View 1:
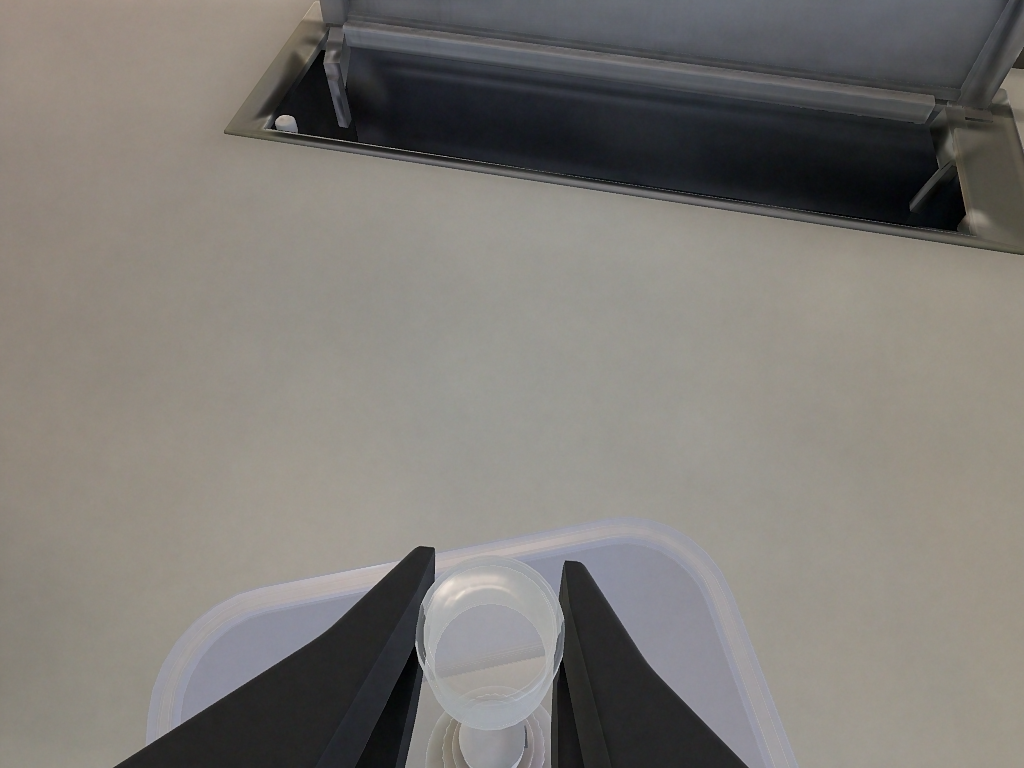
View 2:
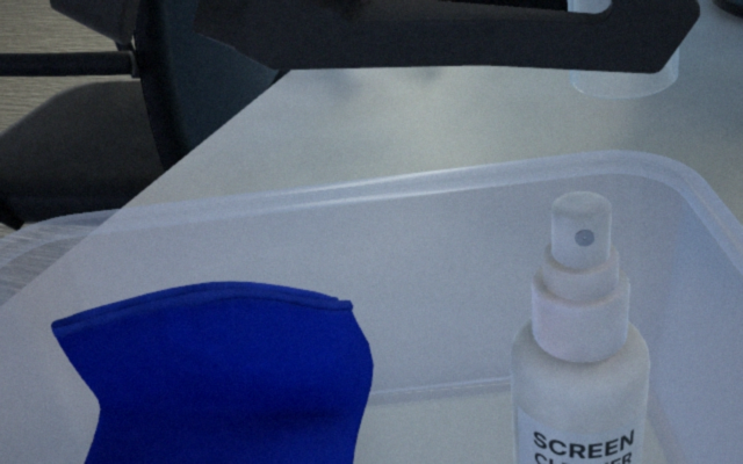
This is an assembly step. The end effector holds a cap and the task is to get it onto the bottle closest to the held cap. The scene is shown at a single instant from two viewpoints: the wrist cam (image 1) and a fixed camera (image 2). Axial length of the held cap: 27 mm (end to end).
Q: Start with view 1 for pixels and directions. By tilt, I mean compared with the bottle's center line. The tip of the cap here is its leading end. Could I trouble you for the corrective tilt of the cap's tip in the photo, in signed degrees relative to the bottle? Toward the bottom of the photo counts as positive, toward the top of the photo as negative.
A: +2°
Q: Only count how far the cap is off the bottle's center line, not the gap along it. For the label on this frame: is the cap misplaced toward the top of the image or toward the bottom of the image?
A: Top
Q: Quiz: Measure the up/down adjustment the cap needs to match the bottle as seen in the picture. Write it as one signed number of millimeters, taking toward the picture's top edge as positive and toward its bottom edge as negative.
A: -7.9 mm
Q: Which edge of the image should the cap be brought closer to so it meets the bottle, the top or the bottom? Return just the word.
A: bottom
